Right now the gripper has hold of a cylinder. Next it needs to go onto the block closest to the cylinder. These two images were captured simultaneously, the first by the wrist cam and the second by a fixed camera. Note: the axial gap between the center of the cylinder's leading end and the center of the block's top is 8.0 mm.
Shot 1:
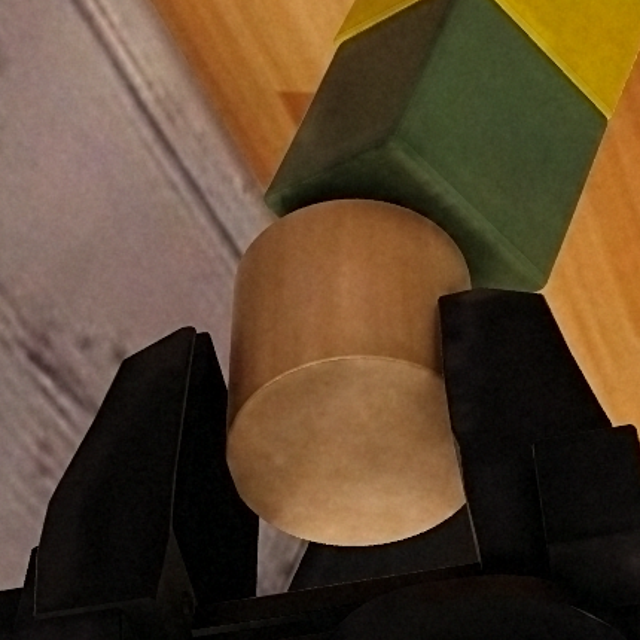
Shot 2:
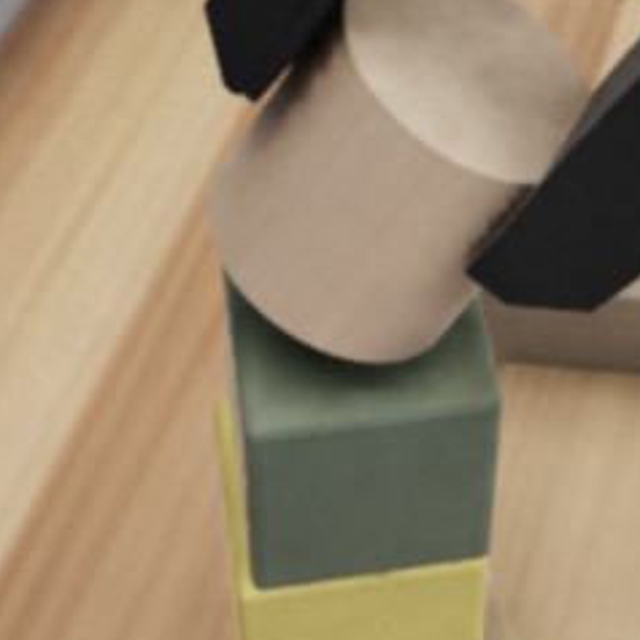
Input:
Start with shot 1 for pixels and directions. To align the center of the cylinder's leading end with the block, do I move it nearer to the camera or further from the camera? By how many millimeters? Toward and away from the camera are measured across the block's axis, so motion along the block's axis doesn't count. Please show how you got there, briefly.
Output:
Shot 1: leading end at [352, 294], block at [398, 247]
Shot 2: leading end at [332, 249], block at [357, 311]
Let g be the gap along the axis, d the offset away from shot 1's camera, and s the offset to the right in shot 1
s ≈ -2.7 mm
In shot 1 it looks 7.4 mm out along the axis: 0.84 g + 0.55 d = 7.4
In shot 2 it looks 6.4 mm out along the axis: 0.66 g - 0.45 d - 0.6 s = 6.4
Solving: g = 8.0 mm, d = 1.2 mm
Answer: Nearer, 1.2 mm
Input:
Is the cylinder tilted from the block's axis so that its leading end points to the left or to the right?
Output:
Left
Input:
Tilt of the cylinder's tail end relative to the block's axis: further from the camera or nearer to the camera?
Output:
Nearer
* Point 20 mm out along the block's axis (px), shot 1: [338, 379]
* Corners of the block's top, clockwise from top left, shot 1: [252, 202], [390, 144], [549, 294], [406, 335]
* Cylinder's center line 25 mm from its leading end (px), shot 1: [357, 437]
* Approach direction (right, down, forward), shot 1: [0.34, -0.80, 0.49]
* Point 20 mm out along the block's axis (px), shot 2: [357, 176]
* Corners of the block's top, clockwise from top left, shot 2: [218, 229], [459, 204], [507, 400], [243, 433]
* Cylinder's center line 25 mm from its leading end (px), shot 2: [455, 91]
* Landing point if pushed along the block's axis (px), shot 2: [333, 301]
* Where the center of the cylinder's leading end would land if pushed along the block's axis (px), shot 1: [376, 243]
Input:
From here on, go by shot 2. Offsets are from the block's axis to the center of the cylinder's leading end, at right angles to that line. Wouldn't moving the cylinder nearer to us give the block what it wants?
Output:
Yes
